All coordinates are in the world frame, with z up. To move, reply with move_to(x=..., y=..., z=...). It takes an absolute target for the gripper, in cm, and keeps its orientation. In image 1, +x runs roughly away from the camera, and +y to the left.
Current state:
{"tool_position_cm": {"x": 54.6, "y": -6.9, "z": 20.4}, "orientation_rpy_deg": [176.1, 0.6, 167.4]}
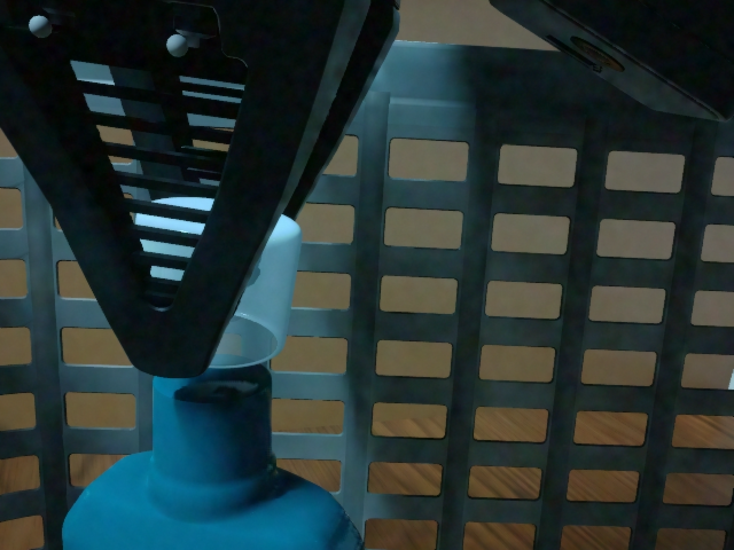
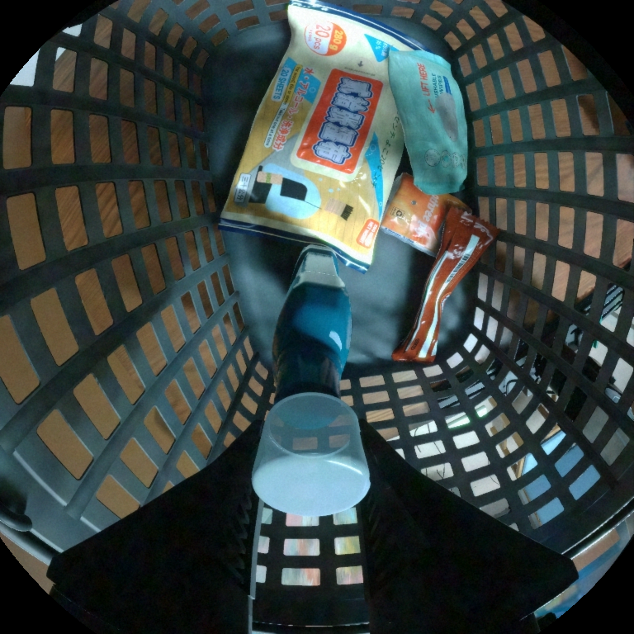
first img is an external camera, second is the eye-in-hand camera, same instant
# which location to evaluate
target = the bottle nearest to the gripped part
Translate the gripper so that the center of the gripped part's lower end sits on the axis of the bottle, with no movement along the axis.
move_to(x=54.8, y=-7.0, z=20.4)
